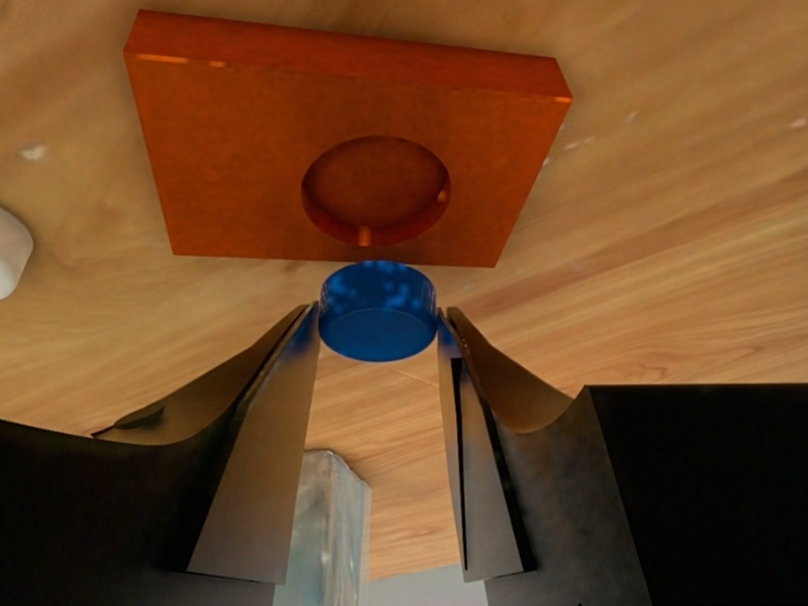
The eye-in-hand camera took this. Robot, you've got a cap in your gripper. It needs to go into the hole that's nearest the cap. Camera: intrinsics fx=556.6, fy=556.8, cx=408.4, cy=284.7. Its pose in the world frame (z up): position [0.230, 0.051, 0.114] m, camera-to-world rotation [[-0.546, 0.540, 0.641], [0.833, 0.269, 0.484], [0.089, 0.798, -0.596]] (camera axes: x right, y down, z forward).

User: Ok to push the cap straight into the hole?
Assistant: No. Tilt the cap's tail end 4° right, pivoting on its leading end. Shift the cap 24 mm to the near side. Then slide it straight in.

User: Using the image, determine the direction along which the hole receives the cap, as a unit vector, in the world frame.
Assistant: [0.00, 0.00, -1.00]

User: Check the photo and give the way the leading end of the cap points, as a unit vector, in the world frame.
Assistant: [-0.04, 0.06, -1.00]
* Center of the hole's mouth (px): [376, 196]
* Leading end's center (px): [378, 297]
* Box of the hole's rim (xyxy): [300, 135, 451, 246]
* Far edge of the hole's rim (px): [380, 246]
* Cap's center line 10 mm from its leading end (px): [377, 329]
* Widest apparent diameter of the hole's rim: 151 px
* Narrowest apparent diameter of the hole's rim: 110 px
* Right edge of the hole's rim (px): [451, 191]
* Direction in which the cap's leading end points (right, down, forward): [-0.02, -0.80, 0.60]
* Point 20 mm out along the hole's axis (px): [381, 260]
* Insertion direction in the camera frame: [-0.09, -0.80, 0.60]

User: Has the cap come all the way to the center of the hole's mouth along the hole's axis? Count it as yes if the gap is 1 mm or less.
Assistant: No
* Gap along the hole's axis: 12 mm
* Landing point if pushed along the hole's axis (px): [375, 260]
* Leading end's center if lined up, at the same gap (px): [379, 235]
